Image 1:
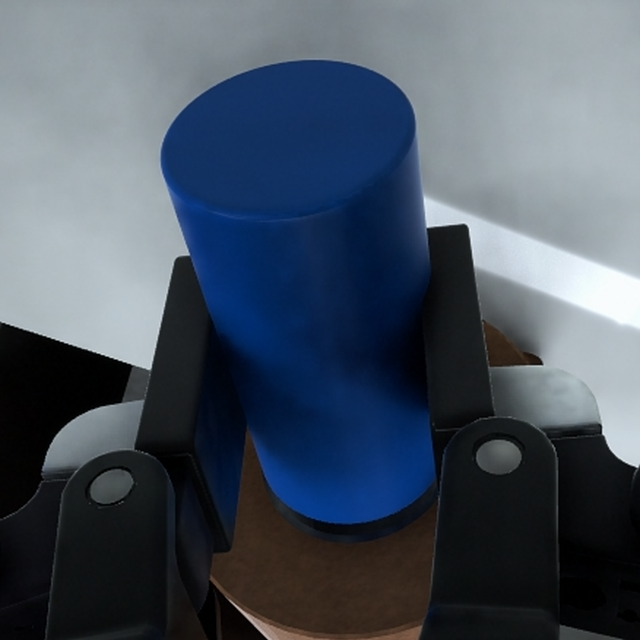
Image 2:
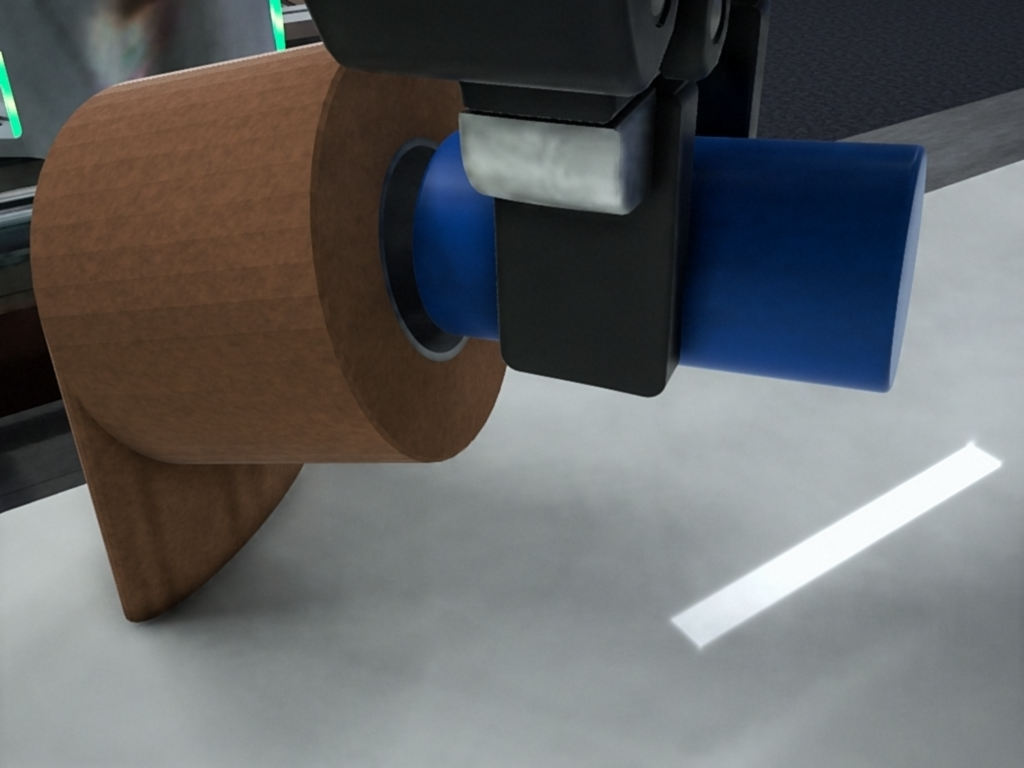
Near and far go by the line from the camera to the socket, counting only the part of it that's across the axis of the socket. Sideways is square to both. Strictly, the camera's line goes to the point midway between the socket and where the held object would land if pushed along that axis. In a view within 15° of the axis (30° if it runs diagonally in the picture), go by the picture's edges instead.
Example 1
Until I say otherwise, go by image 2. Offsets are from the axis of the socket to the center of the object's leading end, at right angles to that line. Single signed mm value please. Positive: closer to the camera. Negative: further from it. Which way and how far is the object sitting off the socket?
1.5

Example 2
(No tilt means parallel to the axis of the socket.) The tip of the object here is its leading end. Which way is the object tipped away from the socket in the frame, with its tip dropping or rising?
rising

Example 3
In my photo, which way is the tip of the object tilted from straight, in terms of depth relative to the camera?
Away from the camera

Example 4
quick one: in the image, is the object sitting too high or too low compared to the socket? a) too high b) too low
a
